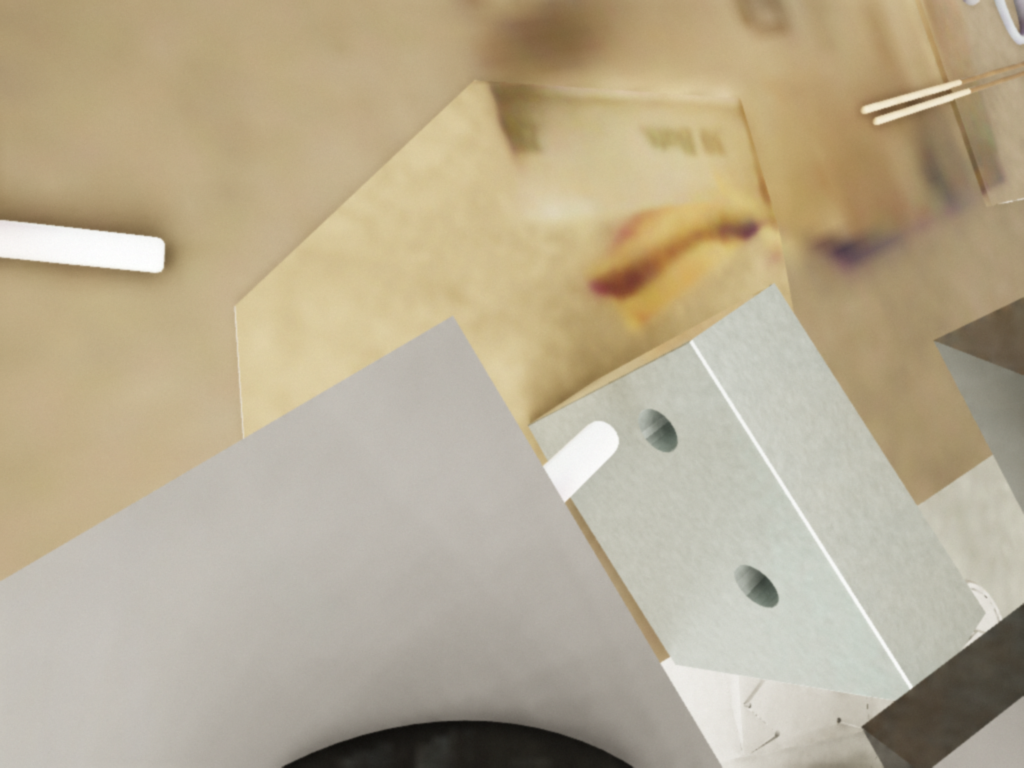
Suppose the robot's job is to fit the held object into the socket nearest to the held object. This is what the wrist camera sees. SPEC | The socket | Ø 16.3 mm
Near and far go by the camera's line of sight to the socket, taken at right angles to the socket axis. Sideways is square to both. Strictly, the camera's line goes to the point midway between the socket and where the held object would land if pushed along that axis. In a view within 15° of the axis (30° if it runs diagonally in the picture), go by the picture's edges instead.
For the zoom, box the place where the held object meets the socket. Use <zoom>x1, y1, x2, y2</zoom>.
<zoom>500, 360, 700, 560</zoom>
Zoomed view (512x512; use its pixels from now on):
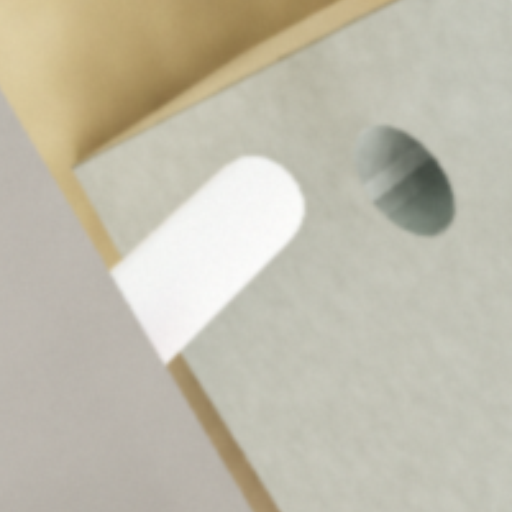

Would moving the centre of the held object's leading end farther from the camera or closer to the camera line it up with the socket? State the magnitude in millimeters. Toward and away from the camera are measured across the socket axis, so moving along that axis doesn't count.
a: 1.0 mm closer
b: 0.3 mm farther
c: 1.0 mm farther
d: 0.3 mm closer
a

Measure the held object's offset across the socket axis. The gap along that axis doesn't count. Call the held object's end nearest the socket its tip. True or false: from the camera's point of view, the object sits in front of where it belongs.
False

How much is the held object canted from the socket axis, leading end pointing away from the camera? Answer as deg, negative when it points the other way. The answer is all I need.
+14

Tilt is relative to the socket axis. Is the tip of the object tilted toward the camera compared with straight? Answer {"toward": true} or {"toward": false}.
{"toward": false}
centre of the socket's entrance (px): [403, 181]
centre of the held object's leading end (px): [267, 192]
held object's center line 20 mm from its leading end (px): [182, 274]
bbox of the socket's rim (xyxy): [354, 125, 454, 237]
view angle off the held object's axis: 43°
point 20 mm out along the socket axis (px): [297, 261]
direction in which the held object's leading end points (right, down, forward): [0.59, -0.42, 0.69]
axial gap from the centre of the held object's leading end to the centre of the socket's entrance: 16.8 mm
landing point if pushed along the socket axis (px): [356, 128]
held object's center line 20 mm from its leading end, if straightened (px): [153, 275]
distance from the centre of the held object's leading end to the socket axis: 9.0 mm
